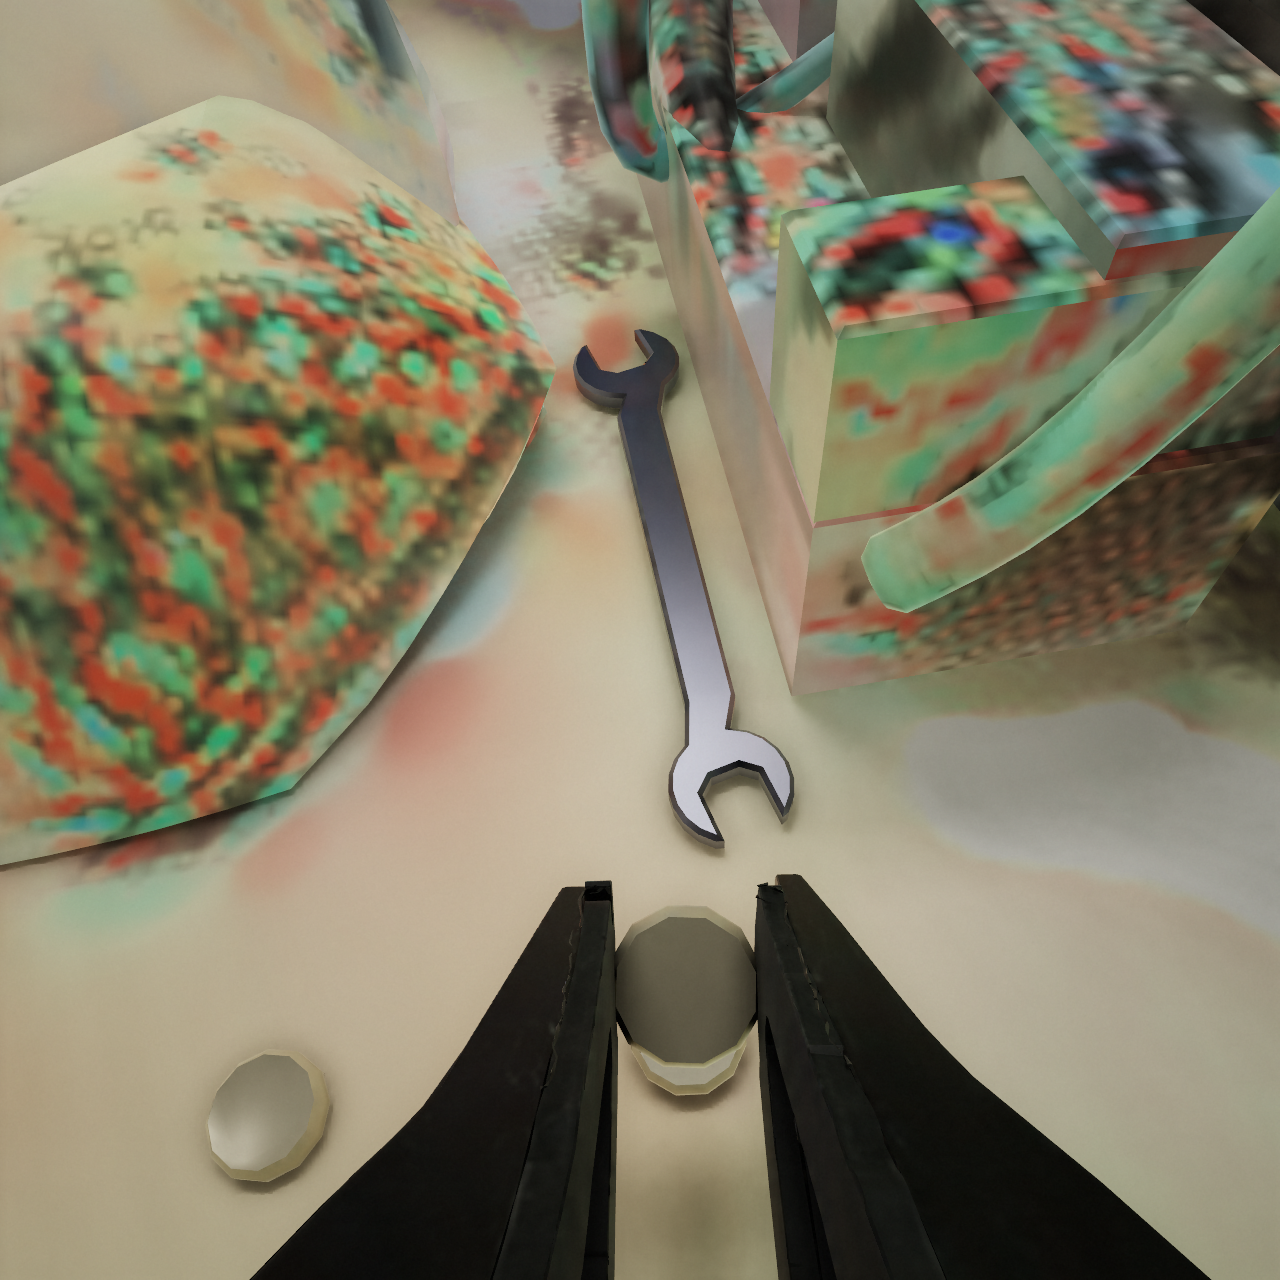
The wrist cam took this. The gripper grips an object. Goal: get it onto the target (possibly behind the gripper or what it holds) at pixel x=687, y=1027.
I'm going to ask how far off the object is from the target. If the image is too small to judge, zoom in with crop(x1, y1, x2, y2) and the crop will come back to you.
crop(500, 830, 880, 1210)
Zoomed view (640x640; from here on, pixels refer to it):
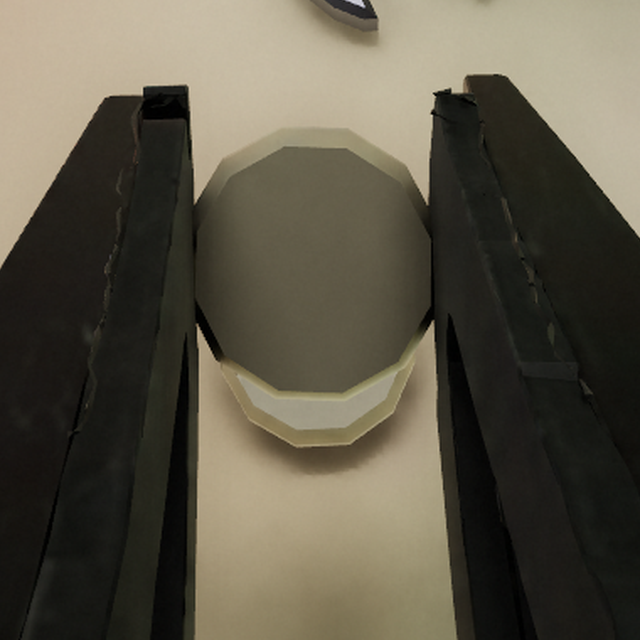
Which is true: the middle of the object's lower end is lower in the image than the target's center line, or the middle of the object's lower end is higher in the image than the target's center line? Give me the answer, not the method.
Lower
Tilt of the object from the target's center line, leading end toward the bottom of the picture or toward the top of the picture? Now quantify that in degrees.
Up, 27°
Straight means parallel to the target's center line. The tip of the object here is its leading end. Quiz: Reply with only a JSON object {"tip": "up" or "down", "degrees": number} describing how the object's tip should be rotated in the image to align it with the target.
{"tip": "down", "degrees": 27}
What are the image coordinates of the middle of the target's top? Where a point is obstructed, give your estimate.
(315, 332)
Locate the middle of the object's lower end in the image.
(311, 251)
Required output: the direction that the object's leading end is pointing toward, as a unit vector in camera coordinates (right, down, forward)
[0.02, 0.13, 0.99]
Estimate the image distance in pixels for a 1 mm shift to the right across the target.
12.3
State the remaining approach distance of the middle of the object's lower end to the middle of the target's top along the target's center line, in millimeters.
Hard to tell from nearly end-on: probably 24 to 39 mm. A look from the side would help.
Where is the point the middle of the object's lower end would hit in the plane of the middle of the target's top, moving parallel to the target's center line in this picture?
(321, 358)
